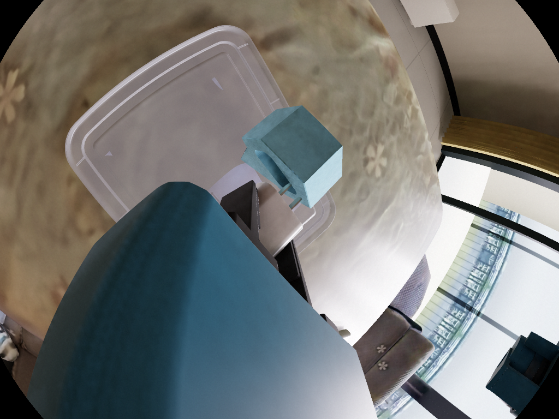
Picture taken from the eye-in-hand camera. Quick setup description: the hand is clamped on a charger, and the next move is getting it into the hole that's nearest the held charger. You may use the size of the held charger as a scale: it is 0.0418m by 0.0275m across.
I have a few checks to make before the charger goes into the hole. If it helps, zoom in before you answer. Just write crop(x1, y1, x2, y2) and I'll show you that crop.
crop(220, 120, 380, 280)
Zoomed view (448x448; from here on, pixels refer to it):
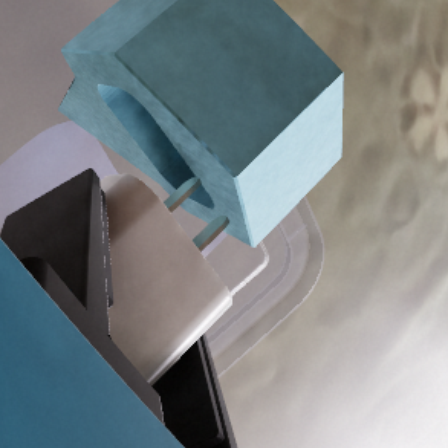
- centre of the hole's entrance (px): [155, 147]
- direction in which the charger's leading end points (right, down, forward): [0.70, -0.67, 0.26]
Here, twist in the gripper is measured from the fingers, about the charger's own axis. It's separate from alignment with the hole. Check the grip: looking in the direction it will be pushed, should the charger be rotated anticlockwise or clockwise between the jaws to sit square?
It should be rotated clockwise between the jaws.
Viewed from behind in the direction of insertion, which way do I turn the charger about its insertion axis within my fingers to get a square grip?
Clockwise
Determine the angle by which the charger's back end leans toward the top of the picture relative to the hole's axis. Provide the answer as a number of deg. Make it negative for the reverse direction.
+1
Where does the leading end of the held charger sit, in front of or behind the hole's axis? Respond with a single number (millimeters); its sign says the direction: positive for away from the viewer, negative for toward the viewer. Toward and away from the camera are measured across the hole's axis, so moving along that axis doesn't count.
-12
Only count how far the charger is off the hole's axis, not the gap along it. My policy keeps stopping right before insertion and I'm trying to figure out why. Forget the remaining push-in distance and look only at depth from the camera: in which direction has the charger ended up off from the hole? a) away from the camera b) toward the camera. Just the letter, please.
b
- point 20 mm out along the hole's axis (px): [102, 197]
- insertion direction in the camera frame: [0.71, -0.70, 0.13]
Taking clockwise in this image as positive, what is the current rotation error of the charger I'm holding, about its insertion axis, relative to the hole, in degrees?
-12°
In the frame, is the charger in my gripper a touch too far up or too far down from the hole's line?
down
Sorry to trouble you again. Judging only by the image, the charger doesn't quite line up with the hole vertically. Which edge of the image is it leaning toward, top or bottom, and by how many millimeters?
Bottom, 20 mm
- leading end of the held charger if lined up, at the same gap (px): [152, 150]
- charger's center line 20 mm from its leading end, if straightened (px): [156, 253]
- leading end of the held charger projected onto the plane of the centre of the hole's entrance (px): [216, 194]
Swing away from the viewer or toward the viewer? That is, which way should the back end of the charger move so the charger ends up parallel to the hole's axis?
away
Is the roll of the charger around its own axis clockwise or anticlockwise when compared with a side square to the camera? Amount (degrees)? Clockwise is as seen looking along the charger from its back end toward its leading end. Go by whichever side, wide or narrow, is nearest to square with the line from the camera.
21° clockwise
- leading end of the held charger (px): [212, 197]
